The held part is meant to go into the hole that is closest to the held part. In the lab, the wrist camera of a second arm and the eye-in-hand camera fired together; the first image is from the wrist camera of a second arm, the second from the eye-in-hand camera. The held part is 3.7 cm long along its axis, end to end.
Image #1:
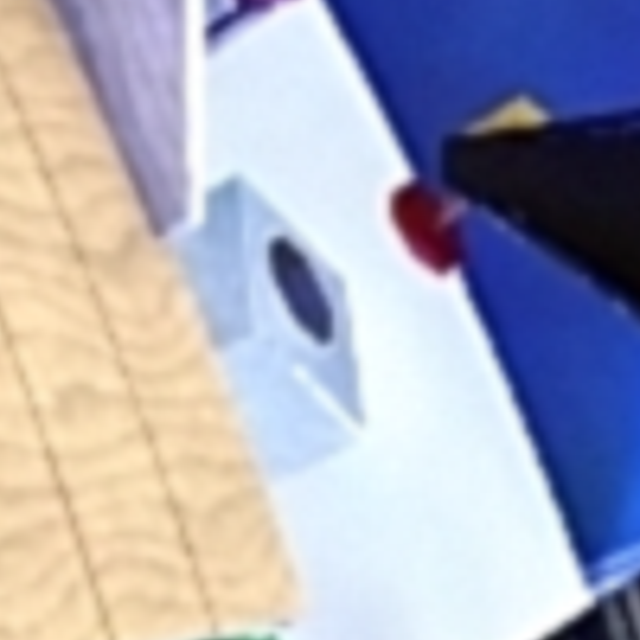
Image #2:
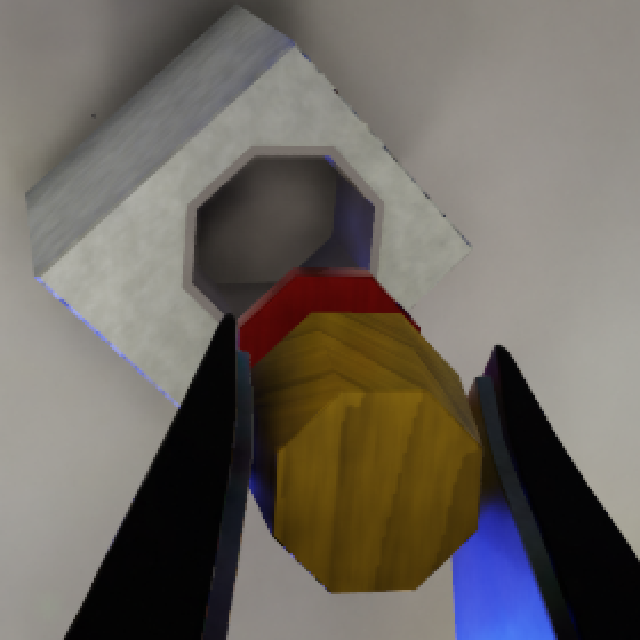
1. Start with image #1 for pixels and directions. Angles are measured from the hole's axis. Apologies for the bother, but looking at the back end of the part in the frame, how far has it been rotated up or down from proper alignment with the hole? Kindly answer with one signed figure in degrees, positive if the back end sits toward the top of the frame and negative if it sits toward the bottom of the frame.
+7°
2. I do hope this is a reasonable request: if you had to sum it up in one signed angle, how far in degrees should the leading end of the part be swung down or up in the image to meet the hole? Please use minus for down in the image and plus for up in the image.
+7°
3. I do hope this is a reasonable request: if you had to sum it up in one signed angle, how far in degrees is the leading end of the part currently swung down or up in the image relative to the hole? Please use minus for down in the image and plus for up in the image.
-7°
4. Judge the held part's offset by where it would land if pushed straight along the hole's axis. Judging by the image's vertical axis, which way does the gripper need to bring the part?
Up
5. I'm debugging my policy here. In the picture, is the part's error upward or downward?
Downward
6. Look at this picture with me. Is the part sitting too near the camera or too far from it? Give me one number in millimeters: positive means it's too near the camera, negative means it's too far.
+4 mm
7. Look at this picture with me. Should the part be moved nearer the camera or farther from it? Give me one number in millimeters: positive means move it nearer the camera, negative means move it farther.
-4 mm
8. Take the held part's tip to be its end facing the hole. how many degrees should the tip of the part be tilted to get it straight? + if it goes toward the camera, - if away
+9°
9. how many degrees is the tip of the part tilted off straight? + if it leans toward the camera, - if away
-9°
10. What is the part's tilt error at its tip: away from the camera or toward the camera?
The tip is off by 9° away from the camera.
